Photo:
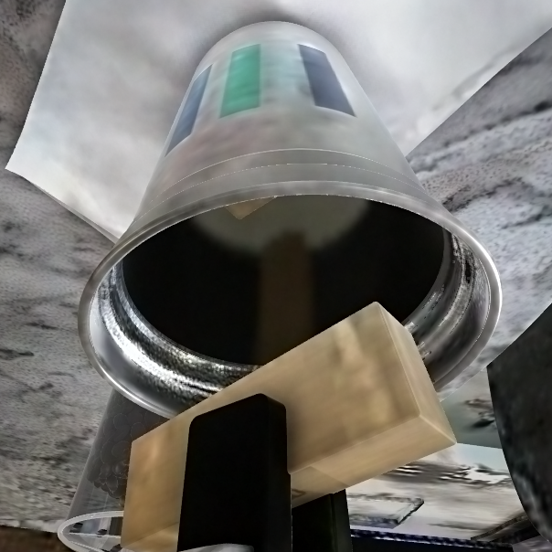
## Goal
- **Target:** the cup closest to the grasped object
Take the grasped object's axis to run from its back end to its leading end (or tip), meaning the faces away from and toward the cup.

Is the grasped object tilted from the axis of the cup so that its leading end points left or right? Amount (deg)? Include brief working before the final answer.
Leading end at [257, 392]
10 mm back along its center line: [261, 431]
If it were straight, that would be at [257, 433]
The difference has a component of 3.9 px right
At about 4.51 px/mm, that's 3.9 / 4.51 = 0.9 mm
Its back end leans asin(0.9 / 10) = 5° that way, so its leading end points left
Final answer: 5 deg left

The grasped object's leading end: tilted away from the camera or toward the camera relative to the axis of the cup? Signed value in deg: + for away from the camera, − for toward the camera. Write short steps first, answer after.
Leading end at [257, 392]
10 mm back along its center line: [261, 431]
If it were straight, that would be at [257, 433]
The difference has a component of 1.3 px toward the camera
At about 2.0 px/mm, that's 1.3 / 2.0 = 0.6 mm
Its back end leans asin(0.6 / 10) = 3° that way, so its leading end points away from the camera
Final answer: 3

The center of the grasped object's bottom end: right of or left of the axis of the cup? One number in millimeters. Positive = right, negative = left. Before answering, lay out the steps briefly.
Leading end at [257, 392], cup at [283, 347]
Gap along the axis ≈ 9.0 mm
Pushed straight in, it lands at [257, 359]
Its miss has a component of 26.3 px left
Scale that way ≈ 4.07 px/mm
Offset = 26.3 / 4.07 = 6.5 mm
Final answer: -6.5

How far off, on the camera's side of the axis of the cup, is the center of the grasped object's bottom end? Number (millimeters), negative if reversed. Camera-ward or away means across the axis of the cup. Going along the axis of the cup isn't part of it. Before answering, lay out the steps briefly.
Leading end at [257, 392], cup at [283, 347]
Gap along the axis ≈ 9.0 mm
Pushed straight in, it lands at [257, 359]
Its miss has a component of 11.8 px away from the camera
Scale that way ≈ 2.28 px/mm
Offset = 11.8 / 2.28 = 5.2 mm
Final answer: -5.2
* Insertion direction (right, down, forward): [0.02, -0.72, 0.70]
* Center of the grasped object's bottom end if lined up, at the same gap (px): [284, 380]
